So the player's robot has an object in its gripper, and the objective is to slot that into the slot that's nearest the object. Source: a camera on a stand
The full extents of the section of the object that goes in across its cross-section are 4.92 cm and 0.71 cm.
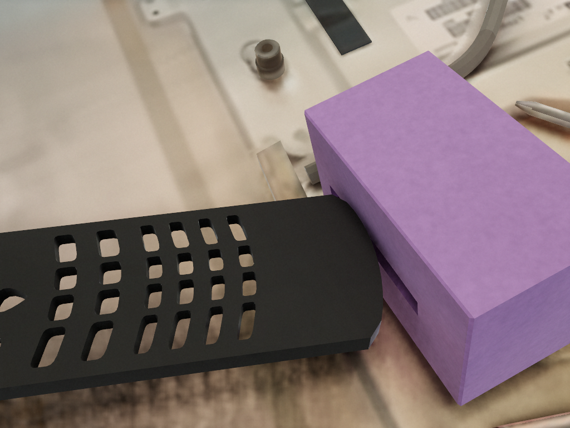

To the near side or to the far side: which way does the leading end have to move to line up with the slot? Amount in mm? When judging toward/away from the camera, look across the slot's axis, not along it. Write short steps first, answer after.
Leading end at (374, 260), slot at (370, 244)
Gap along the axis ≈ 3.4 mm
Pushed straight in, it lands at (384, 254)
Its miss has a component of 7.9 px to the near side
Scale that way ≈ 0.81 px/mm
Offset = 7.9 / 0.81 = 9.8 mm
=> far side, 9.8 mm
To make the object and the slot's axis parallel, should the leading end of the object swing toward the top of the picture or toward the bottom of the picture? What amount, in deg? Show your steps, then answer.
Leading end at (374, 260)
50 mm back along its center line: (197, 283)
If it were straight, that would be at (215, 344)
The difference has a component of 62.4 px toward the top of the picture
At about 3.66 px/mm, that's 62.4 / 3.66 = 17.0 mm
Its rear end leans asin(17.0 / 50) = 20° that way, so its leading end points toward the bottom of the picture
=> up, 20°
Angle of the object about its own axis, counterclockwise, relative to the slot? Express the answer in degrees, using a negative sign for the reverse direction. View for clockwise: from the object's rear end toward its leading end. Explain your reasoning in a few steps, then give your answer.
Across its leading end, its midline runs from (363, 224) to (386, 300)
Matched to the slot, that would run from (363, 224) to (386, 300)
So it's rolled about 0°
=> 0
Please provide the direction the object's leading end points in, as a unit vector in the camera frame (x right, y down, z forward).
[0.99, -0.12, 0.08]
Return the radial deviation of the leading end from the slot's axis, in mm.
10.9 mm
